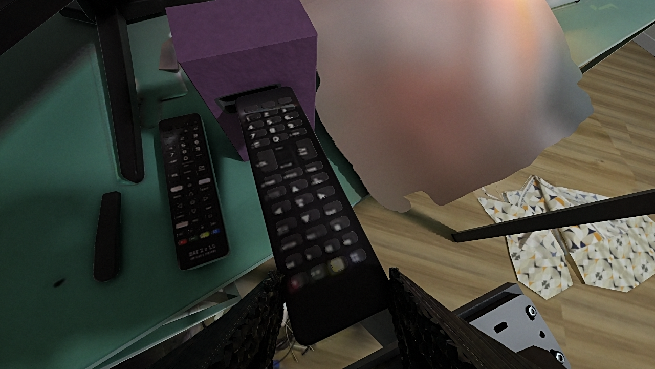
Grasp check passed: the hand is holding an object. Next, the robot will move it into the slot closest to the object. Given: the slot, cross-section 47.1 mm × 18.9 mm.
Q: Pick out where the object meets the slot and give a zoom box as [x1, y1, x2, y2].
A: [100, 79, 390, 369]
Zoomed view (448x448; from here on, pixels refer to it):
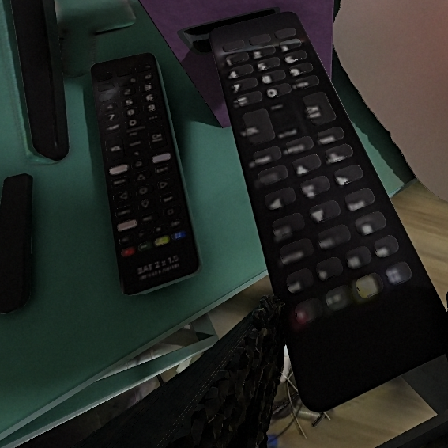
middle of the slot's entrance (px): (234, 32)
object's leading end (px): (255, 31)
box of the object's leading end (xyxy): [212, 10, 292, 51]
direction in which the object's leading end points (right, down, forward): [-0.37, -0.79, 0.49]
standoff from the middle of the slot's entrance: 3.8 mm
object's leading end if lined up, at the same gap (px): (236, 37)
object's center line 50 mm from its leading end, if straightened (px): (285, 109)
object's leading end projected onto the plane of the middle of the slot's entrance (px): (253, 26)
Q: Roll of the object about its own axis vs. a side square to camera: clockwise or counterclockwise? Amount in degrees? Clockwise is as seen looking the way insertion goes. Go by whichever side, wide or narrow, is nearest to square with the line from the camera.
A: clockwise, 3°
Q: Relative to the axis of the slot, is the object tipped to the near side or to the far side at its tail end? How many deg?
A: near side, 12°
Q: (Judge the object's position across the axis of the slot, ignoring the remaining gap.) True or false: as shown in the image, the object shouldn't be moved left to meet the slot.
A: False
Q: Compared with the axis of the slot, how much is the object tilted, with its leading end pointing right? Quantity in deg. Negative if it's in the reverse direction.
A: +1
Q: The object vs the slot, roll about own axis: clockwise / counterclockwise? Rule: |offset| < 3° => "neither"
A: neither
